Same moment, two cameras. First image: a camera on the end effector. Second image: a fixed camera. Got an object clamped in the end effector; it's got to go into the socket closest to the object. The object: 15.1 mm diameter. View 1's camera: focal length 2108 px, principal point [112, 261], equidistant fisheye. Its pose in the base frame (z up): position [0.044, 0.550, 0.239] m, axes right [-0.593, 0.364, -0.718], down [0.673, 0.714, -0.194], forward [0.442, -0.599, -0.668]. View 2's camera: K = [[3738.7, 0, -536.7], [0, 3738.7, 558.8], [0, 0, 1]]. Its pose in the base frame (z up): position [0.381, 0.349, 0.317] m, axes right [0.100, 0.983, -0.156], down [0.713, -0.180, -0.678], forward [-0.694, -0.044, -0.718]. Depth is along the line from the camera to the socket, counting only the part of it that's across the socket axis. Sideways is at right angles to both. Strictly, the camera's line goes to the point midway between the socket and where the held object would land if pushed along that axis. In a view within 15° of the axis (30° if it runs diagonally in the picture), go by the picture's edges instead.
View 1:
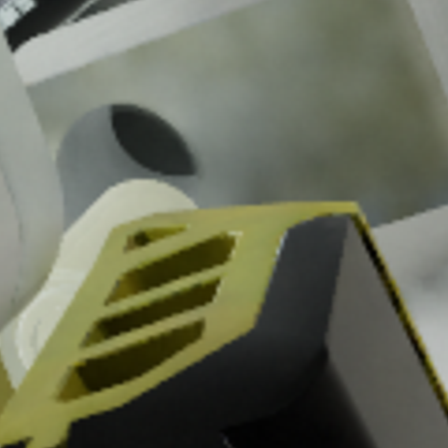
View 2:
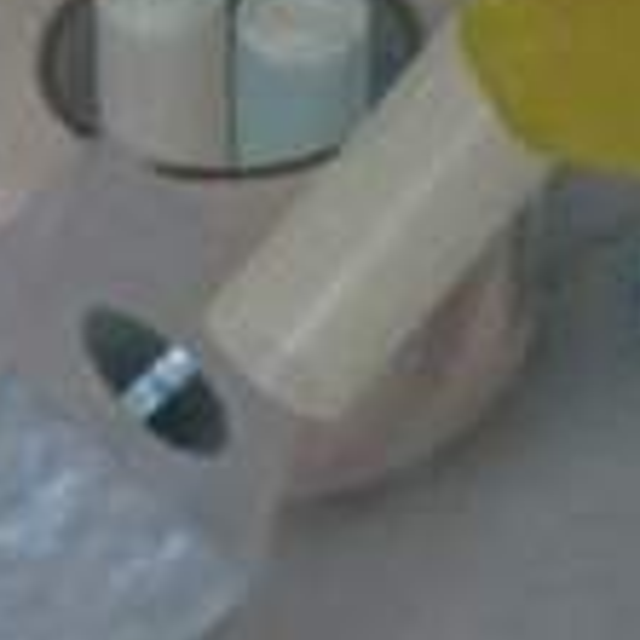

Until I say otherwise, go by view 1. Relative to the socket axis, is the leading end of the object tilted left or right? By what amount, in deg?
left, 3°

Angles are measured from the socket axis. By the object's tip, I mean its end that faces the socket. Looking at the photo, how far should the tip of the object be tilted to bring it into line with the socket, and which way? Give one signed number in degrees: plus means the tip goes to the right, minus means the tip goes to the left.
3°

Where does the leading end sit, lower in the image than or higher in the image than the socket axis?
lower

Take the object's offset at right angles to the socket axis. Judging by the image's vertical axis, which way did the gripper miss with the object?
Down

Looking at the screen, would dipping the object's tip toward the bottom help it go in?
No

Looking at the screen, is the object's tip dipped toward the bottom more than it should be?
Yes
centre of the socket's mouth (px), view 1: [125, 175]
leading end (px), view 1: [146, 245]
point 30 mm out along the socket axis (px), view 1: [50, 270]
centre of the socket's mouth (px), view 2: [156, 381]
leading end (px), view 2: [273, 365]
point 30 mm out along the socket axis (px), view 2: [394, 156]
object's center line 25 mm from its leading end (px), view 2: [454, 148]
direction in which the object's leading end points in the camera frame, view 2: [-0.52, 0.72, 0.46]
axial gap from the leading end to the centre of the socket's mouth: 7.7 mm
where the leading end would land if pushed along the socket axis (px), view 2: [214, 419]
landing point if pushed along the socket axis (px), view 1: [163, 222]

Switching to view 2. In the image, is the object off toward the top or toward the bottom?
Bottom
